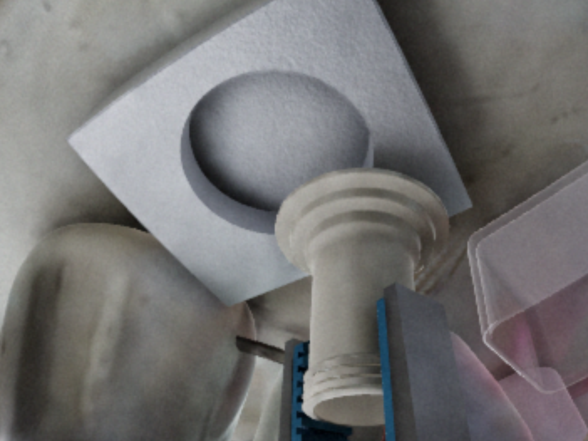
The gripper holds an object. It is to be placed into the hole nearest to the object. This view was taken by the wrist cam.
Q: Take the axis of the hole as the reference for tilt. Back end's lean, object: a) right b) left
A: b

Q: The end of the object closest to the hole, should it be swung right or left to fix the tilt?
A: It should be swung left.

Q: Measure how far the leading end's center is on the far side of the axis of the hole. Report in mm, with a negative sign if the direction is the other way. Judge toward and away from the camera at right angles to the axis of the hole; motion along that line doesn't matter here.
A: 20.4

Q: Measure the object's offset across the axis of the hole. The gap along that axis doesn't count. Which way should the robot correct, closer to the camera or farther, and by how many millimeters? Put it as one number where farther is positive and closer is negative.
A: -20.4 mm

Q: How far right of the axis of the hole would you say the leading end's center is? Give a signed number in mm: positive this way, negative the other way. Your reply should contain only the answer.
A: 24.4

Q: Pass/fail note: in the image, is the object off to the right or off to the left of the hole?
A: Off to the right

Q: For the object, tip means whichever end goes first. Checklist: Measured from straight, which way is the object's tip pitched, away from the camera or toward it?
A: The tip is pitched 7° toward the camera.

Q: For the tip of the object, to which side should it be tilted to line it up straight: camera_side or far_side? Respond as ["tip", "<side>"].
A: ["tip", "far_side"]

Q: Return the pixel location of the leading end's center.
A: [362, 232]

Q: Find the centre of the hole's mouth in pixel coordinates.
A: [275, 161]

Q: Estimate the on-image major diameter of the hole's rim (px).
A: 194 px

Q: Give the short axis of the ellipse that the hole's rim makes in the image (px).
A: 164 px

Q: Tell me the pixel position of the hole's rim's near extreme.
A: [269, 69]

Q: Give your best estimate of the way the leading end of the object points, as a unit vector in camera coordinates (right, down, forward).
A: [-0.01, -0.69, 0.73]

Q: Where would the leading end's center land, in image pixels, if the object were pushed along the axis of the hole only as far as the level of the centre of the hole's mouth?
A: [360, 216]
